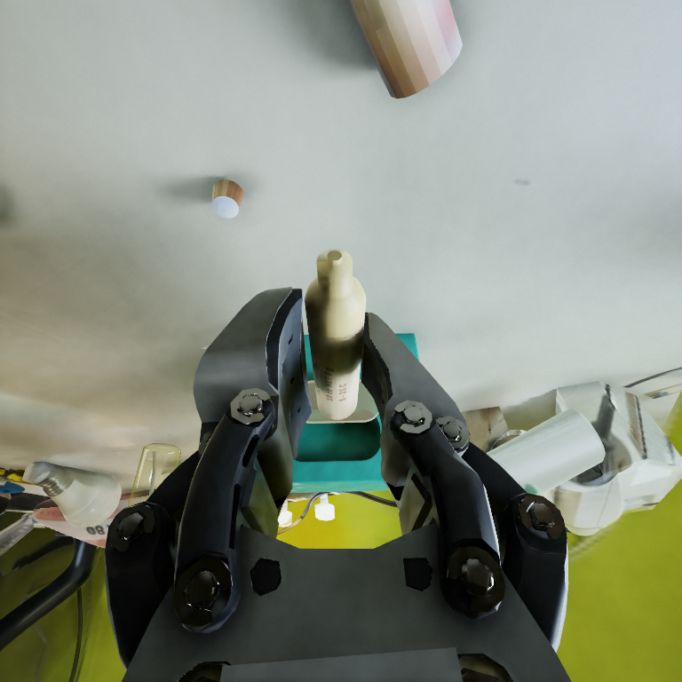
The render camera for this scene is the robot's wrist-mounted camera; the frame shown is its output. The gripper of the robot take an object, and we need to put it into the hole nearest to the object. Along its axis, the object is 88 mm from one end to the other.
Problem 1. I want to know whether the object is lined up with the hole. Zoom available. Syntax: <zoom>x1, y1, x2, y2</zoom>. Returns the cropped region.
<zoom>130, 210, 480, 560</zoom>
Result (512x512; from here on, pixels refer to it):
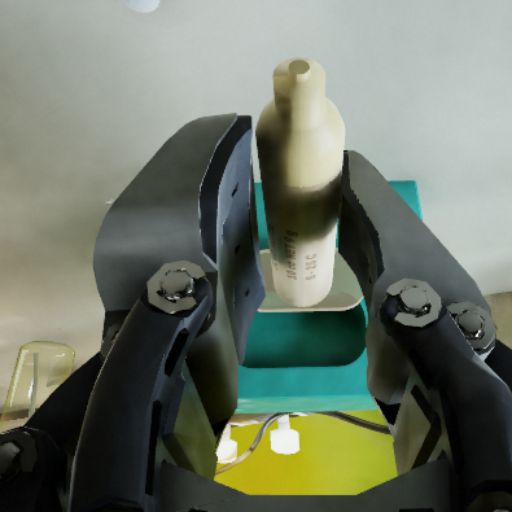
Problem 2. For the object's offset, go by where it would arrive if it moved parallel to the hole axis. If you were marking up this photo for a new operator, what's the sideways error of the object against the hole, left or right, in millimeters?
Right, 2 mm
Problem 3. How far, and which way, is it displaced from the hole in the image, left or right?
2 mm right
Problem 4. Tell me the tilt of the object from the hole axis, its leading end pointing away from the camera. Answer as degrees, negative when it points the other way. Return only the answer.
0
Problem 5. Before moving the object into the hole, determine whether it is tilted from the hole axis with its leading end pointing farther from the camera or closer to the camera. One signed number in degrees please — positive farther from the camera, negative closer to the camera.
0
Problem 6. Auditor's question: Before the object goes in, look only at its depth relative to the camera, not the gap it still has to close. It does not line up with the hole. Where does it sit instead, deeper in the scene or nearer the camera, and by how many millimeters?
Deeper in the scene, 15 mm
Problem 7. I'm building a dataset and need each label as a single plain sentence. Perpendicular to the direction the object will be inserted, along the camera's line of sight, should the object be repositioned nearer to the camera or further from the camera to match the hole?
It should be repositioned nearer to the camera.
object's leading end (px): [302, 280]
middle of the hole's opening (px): [296, 327]
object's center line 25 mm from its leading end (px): [302, 241]
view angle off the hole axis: 20 degrees
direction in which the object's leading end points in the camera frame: [0.00, 0.57, 0.82]
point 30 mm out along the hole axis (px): [294, 286]
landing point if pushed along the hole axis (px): [302, 281]
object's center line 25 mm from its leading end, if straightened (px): [302, 241]
